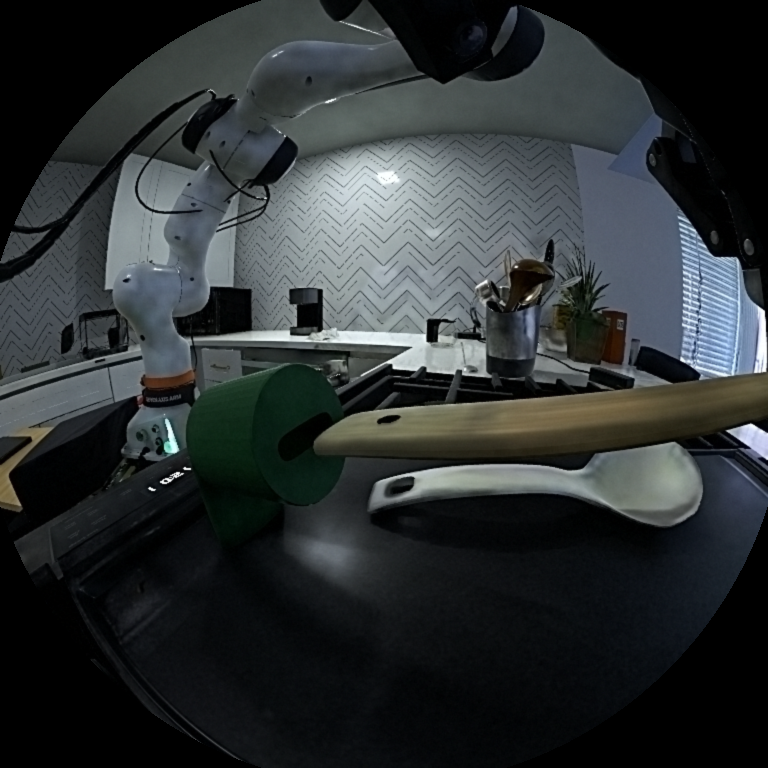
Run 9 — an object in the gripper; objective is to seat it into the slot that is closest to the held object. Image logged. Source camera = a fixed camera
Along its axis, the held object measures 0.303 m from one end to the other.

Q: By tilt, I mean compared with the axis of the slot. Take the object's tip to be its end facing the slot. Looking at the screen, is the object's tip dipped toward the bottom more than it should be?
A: No

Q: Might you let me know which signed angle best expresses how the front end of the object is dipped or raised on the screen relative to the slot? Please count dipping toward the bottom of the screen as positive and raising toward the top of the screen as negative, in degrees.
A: -2°

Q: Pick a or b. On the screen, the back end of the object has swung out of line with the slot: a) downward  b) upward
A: a

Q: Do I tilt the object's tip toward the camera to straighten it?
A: Yes.

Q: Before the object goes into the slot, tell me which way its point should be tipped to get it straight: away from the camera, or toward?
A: Toward

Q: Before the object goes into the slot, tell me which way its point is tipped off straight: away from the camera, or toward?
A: Away
